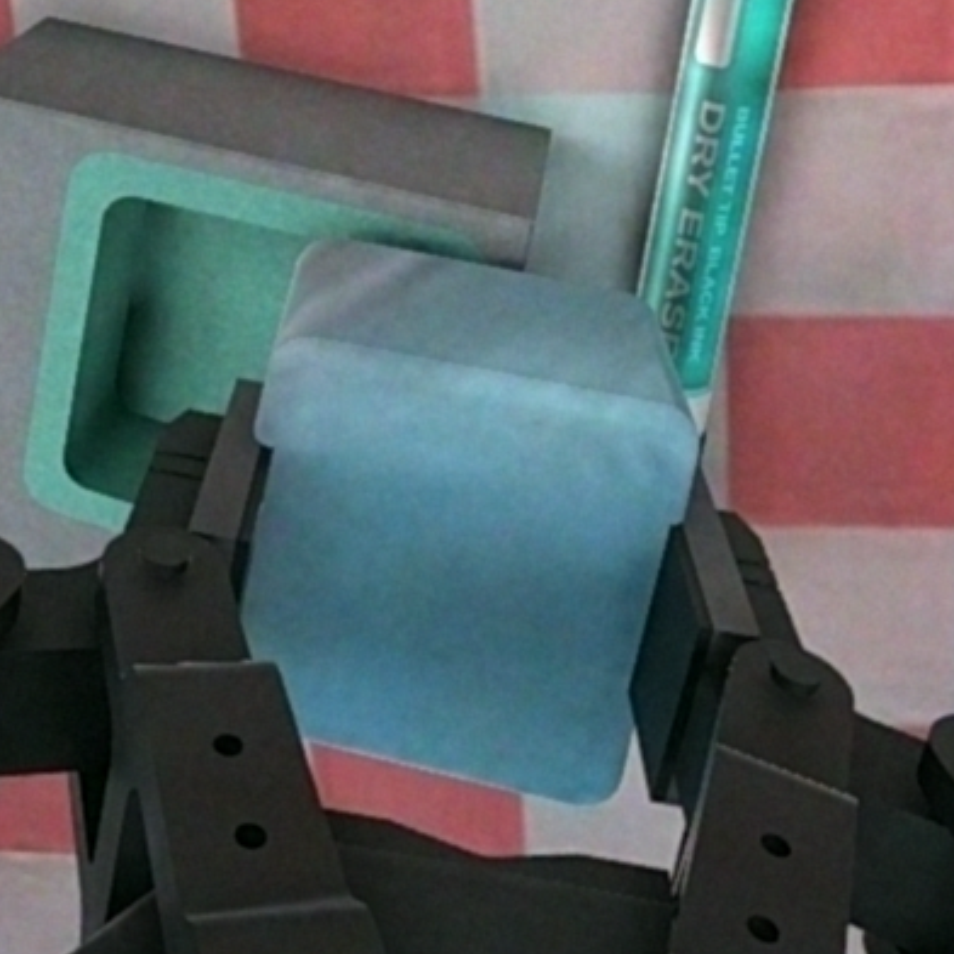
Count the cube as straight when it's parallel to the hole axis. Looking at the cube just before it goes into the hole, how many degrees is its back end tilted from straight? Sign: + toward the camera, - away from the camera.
+6°
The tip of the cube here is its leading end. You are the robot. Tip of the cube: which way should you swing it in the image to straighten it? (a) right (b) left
a
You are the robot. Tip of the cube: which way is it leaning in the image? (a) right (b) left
b
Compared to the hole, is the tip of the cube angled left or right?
Left.
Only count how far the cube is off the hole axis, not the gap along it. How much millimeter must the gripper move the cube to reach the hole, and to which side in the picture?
29.7 mm to the left
